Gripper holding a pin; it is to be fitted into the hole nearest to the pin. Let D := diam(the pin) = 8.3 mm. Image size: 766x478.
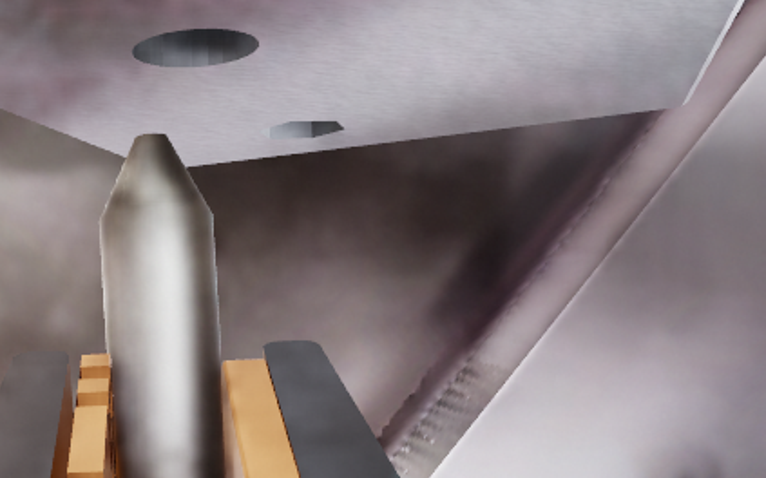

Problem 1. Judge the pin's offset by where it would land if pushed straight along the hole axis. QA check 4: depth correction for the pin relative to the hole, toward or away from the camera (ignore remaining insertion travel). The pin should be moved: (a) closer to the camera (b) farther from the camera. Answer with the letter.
a
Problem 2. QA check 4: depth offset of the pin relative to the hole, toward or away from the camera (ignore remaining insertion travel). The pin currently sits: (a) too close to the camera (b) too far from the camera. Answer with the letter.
b
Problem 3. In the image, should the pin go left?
No
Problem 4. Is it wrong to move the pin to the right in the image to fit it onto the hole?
No
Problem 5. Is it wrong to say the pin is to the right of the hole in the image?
Yes
